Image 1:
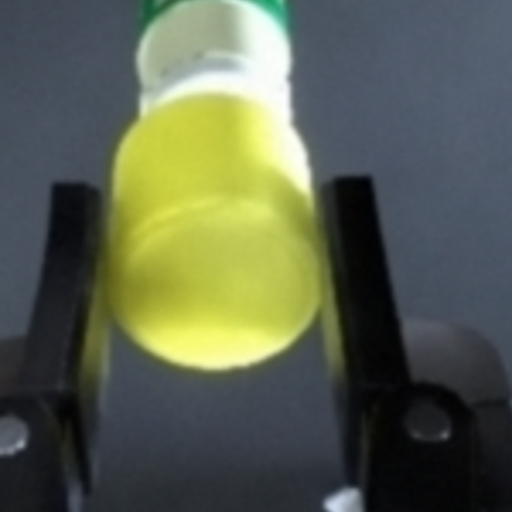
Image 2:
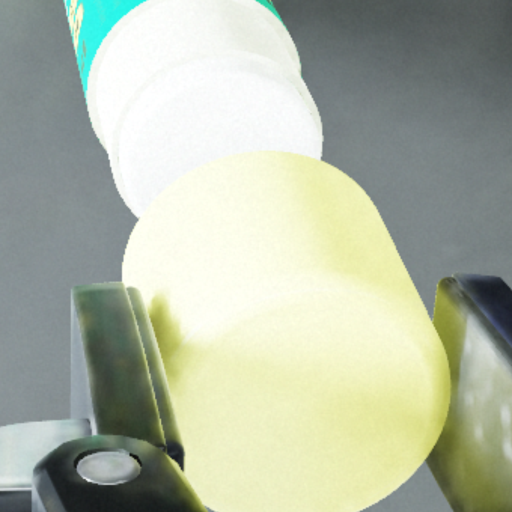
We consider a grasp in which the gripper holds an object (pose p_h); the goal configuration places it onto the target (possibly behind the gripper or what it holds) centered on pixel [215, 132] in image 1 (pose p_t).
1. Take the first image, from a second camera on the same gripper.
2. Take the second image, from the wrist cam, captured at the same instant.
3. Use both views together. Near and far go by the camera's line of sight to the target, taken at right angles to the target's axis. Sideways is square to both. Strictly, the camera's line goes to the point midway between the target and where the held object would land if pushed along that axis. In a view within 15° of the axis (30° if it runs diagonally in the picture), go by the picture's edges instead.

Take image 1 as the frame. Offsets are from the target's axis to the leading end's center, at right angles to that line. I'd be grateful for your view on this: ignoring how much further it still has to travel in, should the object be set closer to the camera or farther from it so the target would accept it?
farther
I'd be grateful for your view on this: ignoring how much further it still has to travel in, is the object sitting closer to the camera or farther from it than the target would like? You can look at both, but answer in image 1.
closer
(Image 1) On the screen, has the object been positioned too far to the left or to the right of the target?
It has been positioned too far to the left.
